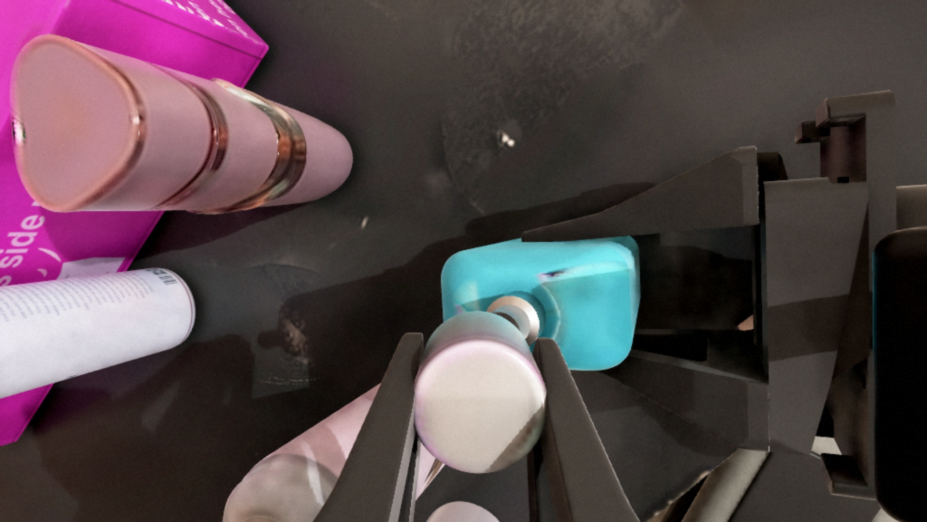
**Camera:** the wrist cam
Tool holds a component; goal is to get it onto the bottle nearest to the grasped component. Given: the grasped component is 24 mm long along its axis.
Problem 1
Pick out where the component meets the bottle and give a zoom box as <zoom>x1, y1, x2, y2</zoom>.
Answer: <zoom>330, 260, 550, 480</zoom>
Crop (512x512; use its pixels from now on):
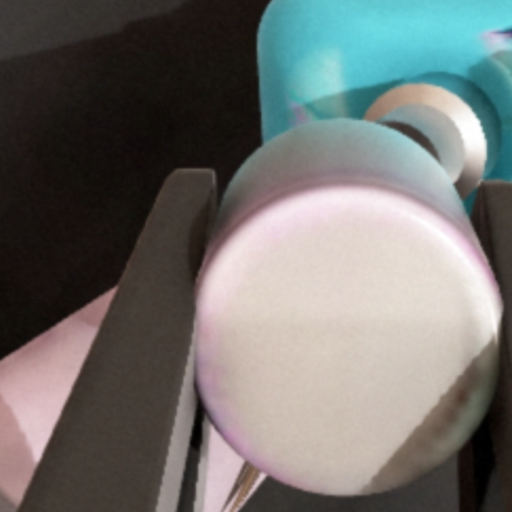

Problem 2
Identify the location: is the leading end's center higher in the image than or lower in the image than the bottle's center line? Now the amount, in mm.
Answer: Lower, 1.9 mm

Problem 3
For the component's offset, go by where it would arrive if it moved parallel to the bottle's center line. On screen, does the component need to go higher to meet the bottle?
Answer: Yes

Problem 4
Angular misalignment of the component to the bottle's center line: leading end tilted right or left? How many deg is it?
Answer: Left, 18 deg
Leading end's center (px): [341, 244]
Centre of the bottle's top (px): [392, 171]
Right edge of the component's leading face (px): [468, 244]
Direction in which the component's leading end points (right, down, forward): [0.01, -0.09, 1.00]
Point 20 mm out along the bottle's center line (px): [329, 223]
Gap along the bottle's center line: 19.3 mm
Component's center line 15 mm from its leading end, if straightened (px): [279, 299]
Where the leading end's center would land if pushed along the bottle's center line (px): [400, 191]
